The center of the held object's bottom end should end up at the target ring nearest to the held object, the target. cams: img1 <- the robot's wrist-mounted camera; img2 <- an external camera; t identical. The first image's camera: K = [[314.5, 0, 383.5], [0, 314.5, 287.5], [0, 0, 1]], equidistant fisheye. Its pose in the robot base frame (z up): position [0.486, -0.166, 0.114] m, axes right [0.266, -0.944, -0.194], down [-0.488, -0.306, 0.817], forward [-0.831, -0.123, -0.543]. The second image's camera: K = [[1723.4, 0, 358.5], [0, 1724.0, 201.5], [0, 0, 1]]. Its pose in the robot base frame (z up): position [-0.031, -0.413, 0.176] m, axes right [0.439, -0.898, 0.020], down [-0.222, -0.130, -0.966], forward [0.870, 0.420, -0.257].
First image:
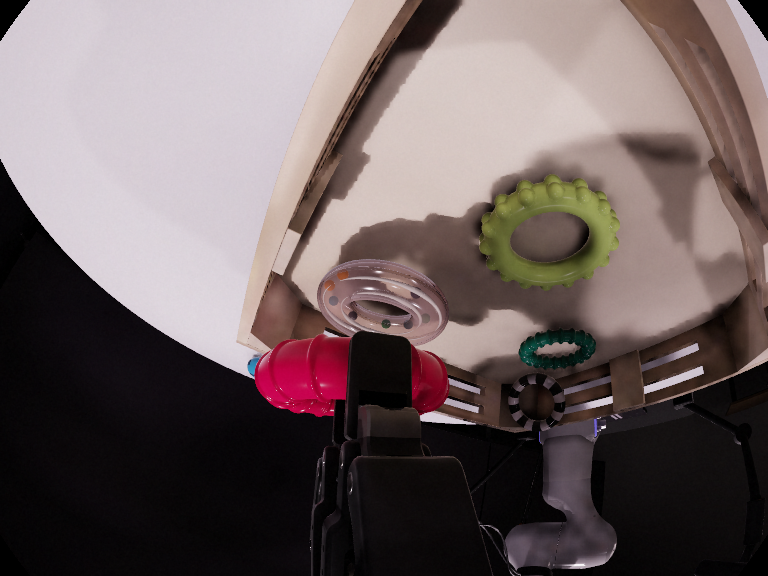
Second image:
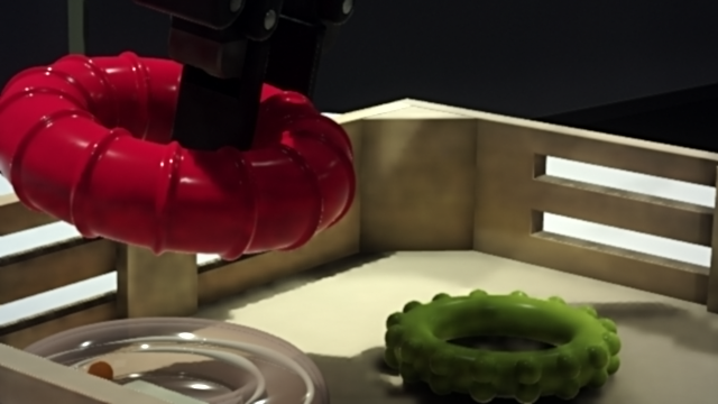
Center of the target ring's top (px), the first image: (378, 324)
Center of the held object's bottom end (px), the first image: (353, 359)
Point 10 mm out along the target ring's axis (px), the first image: (375, 338)
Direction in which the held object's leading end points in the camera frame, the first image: [0.01, -0.87, 0.49]
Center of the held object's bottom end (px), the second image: (166, 199)
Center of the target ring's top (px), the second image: (158, 360)
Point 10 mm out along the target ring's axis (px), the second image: (158, 322)
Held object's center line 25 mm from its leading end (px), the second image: (181, 108)
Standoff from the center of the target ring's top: 34.6 mm
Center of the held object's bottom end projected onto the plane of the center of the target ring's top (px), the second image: (167, 325)
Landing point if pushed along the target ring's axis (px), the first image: (368, 301)
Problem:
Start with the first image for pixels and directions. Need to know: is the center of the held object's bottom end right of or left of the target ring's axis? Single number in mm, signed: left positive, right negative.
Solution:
8.8
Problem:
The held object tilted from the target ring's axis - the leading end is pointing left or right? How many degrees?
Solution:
Left, 11 deg
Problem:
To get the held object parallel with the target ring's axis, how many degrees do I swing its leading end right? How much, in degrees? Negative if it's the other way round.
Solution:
11
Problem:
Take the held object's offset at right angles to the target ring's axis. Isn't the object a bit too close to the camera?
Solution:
Yes
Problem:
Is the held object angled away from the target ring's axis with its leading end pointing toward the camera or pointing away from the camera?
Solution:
Toward
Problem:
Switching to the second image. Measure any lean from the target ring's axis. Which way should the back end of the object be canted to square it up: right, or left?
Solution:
It should be canted left.
